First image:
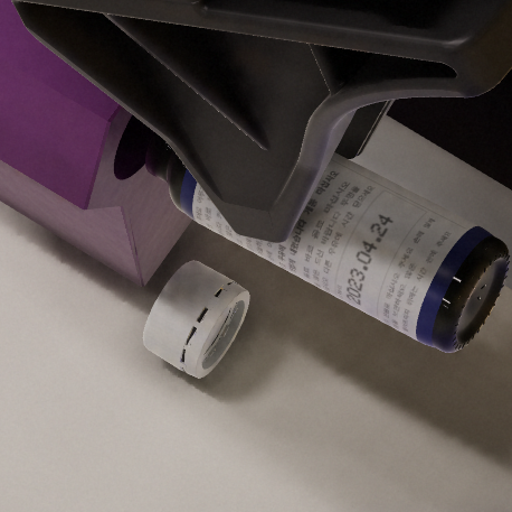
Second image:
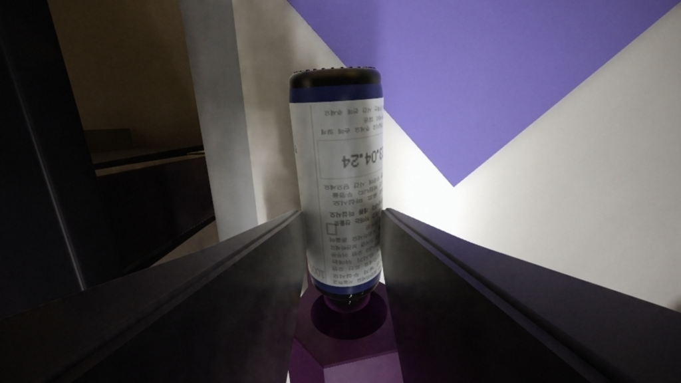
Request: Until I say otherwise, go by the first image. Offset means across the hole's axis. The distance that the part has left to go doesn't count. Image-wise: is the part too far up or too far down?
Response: Too far down

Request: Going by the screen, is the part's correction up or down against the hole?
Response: The correction is up on the screen.

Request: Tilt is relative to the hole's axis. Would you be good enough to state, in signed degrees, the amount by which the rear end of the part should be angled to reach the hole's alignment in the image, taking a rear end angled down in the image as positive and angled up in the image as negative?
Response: +3°

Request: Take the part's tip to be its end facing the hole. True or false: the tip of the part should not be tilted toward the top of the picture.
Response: False

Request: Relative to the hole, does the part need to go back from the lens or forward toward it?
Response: Forward toward the lens, 2.2 mm.

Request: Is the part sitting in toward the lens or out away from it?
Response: out

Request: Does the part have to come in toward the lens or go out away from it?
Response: in

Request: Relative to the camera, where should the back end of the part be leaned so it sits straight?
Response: Away from the camera

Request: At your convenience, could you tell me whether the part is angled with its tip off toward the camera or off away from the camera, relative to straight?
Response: Away

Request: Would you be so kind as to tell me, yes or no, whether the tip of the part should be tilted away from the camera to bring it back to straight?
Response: No
